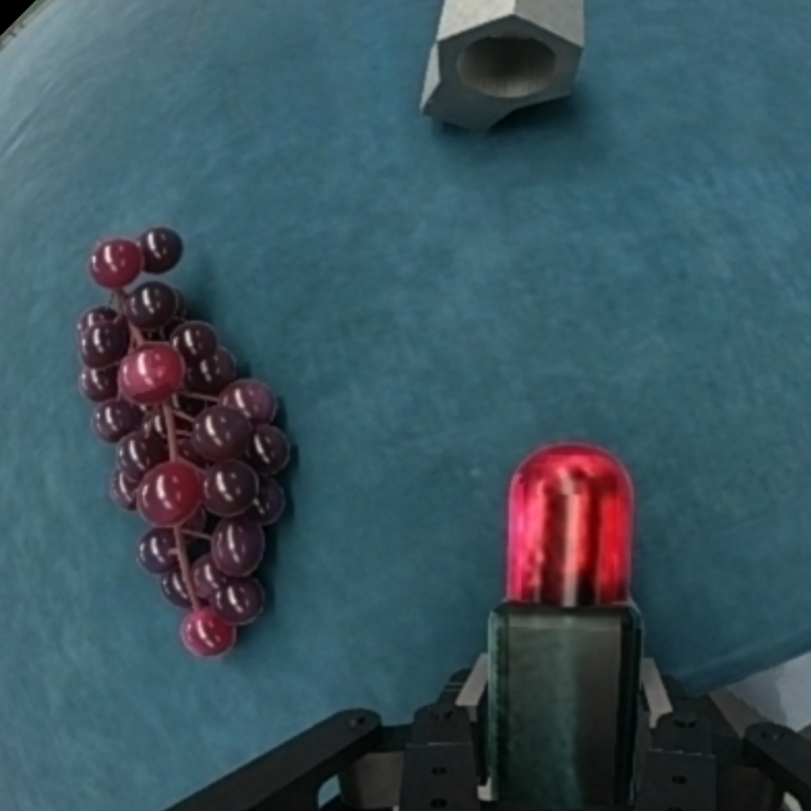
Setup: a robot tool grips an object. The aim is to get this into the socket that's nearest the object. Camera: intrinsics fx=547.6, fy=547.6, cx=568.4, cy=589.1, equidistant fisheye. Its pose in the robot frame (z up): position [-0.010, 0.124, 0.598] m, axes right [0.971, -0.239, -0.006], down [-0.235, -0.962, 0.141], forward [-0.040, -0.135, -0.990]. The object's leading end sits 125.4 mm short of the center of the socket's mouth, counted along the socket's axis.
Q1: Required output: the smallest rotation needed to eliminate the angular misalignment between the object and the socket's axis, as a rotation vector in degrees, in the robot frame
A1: [1, 0, 1]
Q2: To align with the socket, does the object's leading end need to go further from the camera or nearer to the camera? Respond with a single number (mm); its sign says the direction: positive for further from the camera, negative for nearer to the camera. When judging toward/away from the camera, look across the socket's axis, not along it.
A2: -1.4
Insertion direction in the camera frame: [0.01, -0.99, -0.14]
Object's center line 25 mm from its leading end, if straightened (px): (572, 544)
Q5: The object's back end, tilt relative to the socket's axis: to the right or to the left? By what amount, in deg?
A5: 1 deg left
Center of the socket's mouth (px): (507, 67)
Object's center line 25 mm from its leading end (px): (570, 544)
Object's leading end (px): (573, 444)
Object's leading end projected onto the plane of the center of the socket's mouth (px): (576, 71)
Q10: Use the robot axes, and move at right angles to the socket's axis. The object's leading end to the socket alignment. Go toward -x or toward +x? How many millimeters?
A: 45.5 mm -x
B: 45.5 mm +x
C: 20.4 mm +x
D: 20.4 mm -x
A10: D
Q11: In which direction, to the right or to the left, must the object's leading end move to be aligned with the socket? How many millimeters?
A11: 21.3 mm left
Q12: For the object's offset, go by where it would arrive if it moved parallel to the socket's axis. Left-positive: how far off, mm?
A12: -21.3 mm
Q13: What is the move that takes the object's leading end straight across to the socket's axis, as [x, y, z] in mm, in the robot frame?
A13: [-20.4, 5.2, 3.1]
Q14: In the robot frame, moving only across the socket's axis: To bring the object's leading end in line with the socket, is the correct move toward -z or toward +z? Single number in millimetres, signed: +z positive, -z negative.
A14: 3.1
